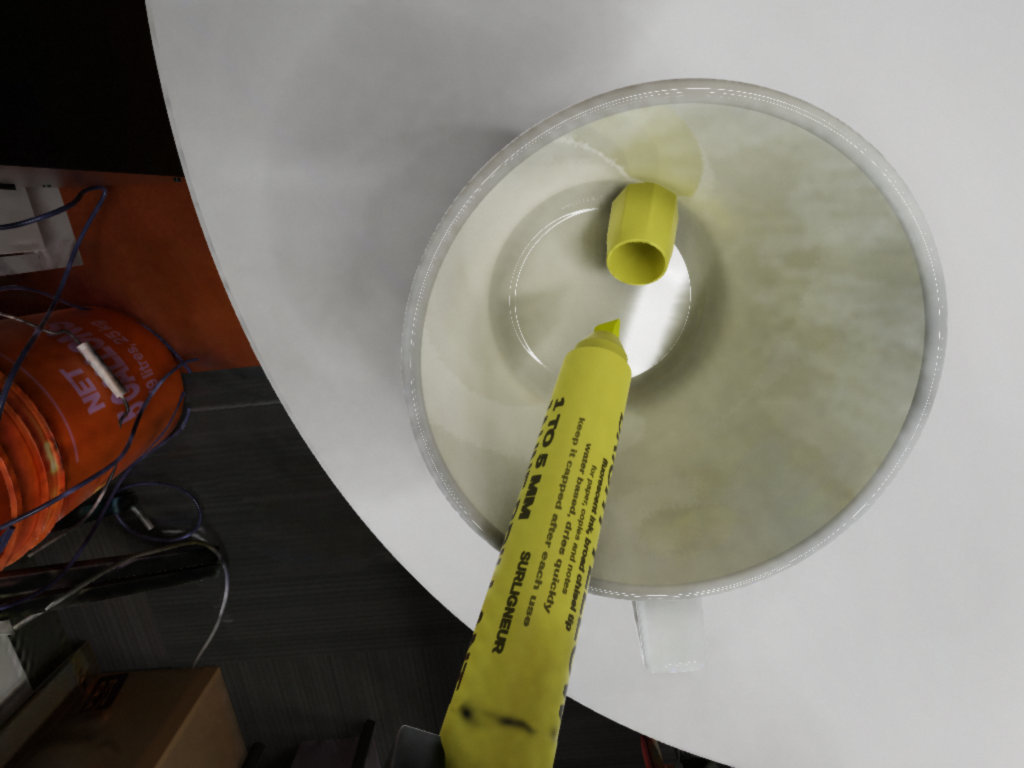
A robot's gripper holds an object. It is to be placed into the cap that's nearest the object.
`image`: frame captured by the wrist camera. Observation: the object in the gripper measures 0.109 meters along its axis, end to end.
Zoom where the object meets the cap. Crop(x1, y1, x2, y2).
crop(420, 150, 710, 440)
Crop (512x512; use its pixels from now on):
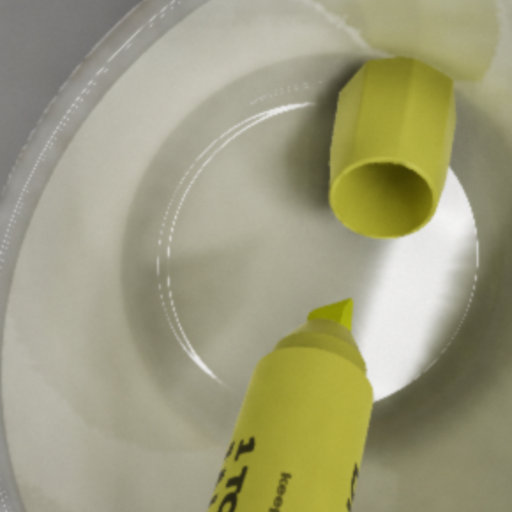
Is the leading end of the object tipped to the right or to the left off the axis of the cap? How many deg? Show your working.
Leading end at (339, 300)
30 mm back along its center line: (293, 476)
If it were straight, that would be at (307, 481)
The difference has a component of 14.6 px to the left
At about 8.3 px/mm, that's 14.6 / 8.3 = 1.8 mm
Its back end leans asin(1.8 / 30) = 3° that way, so its leading end points to the right
Final answer: right, 3 deg
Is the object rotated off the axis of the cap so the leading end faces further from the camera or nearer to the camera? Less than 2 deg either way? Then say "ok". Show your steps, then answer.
Leading end at (339, 300)
30 mm back along its center line: (293, 476)
If it were straight, that would be at (307, 481)
The difference has a component of 2.4 px nearer to the camera
At about 4.39 px/mm, that's 2.4 / 4.39 = 0.5 mm
Its back end leans asin(0.5 / 30) = 1° that way, so its leading end points further from the camera
Final answer: ok
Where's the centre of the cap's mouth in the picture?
(382, 200)
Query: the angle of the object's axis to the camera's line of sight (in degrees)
47 deg
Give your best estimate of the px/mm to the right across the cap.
6.8
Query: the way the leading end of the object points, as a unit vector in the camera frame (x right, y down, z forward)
[0.29, -0.77, 0.56]
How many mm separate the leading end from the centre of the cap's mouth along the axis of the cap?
21.2 mm
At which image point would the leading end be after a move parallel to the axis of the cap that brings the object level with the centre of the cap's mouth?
(357, 197)
